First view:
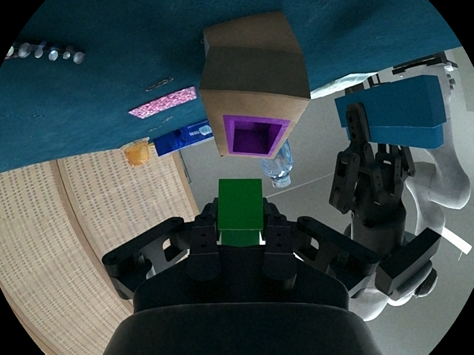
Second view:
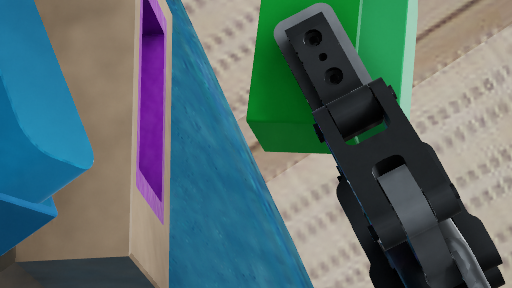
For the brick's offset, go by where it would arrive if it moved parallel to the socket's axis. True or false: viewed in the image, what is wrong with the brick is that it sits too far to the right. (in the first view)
False
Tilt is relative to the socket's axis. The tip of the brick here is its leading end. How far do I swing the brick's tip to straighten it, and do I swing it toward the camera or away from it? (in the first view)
7°, toward the camera
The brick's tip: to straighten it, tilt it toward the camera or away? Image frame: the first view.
Toward, by 7°.
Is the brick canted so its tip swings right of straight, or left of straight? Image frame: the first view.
Left
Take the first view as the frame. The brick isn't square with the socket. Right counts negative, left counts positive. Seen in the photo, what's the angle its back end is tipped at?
-5°
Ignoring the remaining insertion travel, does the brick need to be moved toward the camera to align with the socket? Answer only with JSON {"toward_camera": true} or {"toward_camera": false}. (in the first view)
{"toward_camera": true}
